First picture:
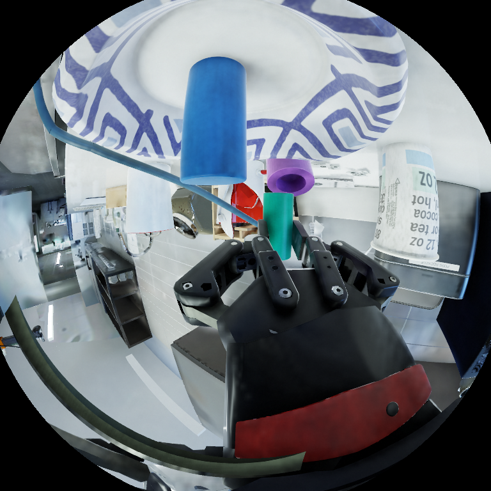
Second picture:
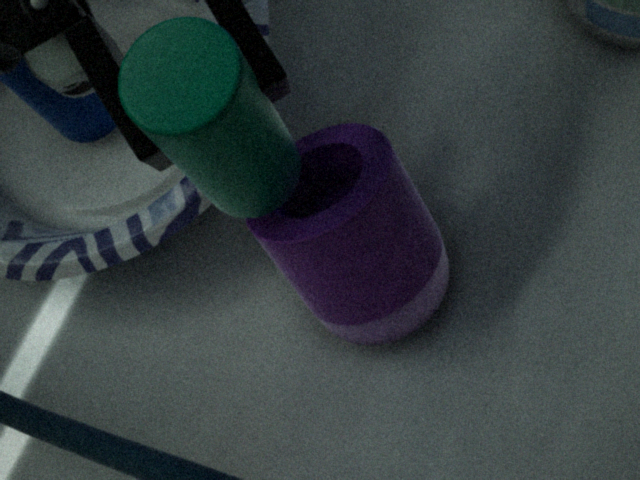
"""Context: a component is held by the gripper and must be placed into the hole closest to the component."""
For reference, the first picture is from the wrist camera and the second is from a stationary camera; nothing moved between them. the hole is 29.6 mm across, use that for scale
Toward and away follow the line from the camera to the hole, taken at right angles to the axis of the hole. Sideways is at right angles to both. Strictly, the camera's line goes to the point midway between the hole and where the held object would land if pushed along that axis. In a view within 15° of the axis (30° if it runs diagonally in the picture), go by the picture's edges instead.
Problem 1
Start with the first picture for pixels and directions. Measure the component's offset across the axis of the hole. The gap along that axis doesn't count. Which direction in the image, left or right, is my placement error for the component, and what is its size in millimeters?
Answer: Left, 12.7 mm
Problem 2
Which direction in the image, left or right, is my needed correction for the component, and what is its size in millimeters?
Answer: Right, 12.7 mm
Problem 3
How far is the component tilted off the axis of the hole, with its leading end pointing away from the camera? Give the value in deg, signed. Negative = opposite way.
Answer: -32
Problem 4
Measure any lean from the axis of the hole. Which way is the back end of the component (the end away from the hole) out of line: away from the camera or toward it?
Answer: Away from the camera
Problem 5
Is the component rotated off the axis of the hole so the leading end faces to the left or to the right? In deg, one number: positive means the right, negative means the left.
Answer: +6
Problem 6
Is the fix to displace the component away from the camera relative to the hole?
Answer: Yes
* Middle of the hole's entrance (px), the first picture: (291, 183)
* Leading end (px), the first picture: (278, 193)
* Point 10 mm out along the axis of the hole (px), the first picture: (291, 192)
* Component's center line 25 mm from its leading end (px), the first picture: (277, 219)
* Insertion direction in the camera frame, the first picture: [0.04, -0.95, 0.31]
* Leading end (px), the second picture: (252, 170)
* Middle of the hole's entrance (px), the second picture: (315, 179)
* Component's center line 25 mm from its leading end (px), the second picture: (225, 136)
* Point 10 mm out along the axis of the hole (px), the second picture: (299, 154)
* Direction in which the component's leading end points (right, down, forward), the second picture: [0.19, 0.27, 0.94]
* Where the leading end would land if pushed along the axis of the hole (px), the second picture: (275, 202)
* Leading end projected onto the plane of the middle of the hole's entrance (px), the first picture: (277, 181)
